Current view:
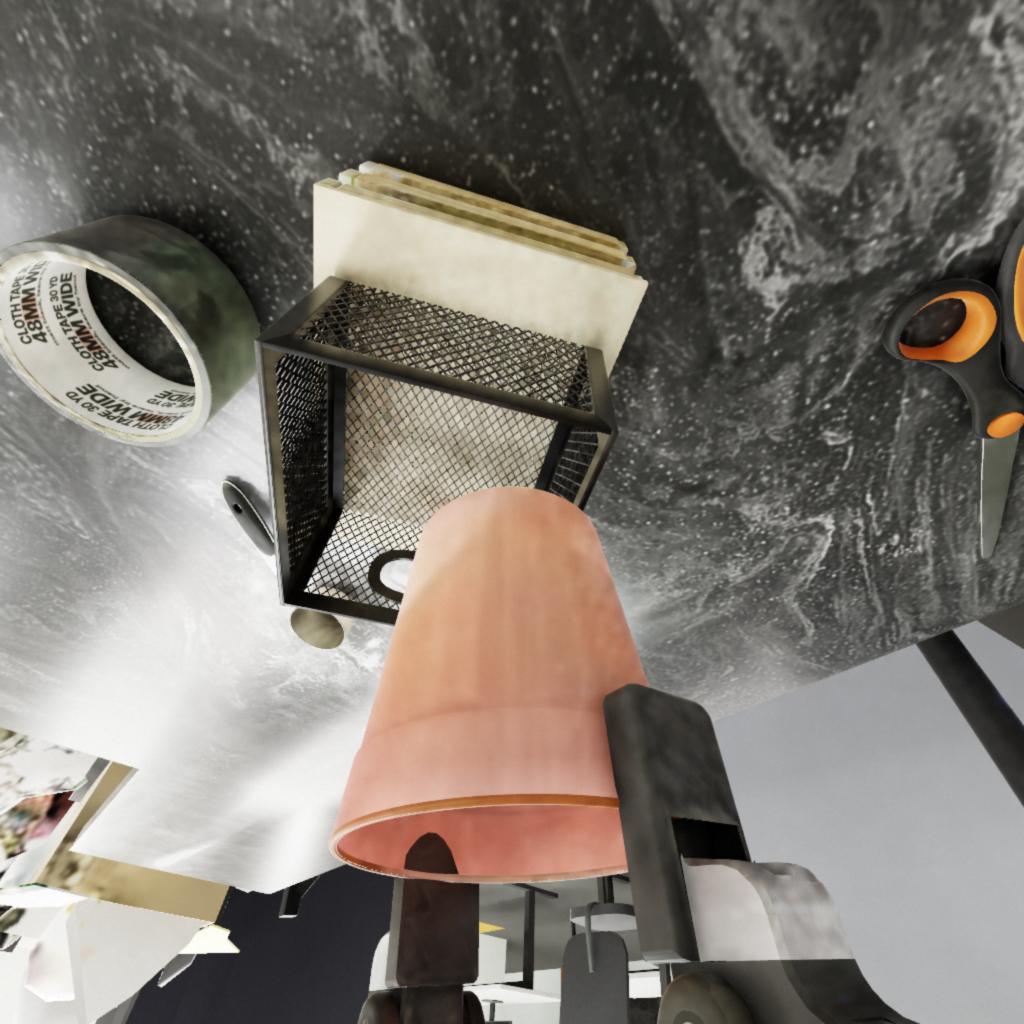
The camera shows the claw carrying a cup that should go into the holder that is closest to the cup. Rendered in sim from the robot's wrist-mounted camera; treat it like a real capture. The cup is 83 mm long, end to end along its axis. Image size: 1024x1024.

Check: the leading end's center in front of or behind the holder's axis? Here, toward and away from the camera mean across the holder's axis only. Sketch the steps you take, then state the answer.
Leading end at [508, 547], holder at [419, 533]
Gap along the axis ≈ 5.9 mm
Pushed straight in, it lands at [509, 534]
Its miss has a component of 15.0 px toward the viewer
Scale that way ≈ 2.16 px/mm
Offset = 15.0 / 2.16 = 6.9 mm
=> In front
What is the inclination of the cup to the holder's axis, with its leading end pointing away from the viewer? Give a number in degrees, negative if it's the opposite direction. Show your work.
If it were straight, the cup would be seen about 45° from end-on
It's seen about 50° from end-on
Its tail end leans 50 - 45 = 5° away from the viewer, so its leading end points toward the viewer
=> -5
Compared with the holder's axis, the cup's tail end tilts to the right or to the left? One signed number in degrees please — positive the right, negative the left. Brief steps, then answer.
Leading end at [508, 547]
50 mm back along its center line: [512, 698]
If it were straight, that would be at [497, 690]
The difference has a component of 17.8 px to the right
At about 3.99 px/mm, that's 17.8 / 3.99 = 4.5 mm
Its tail end leans asin(4.5 / 50) = 5° that way, so its leading end points to the left
=> 5
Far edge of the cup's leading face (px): [494, 596]
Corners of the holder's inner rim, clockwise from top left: [261, 345], [611, 433], [515, 648], [283, 603]
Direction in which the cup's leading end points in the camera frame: [-0.02, -0.72, 0.70]
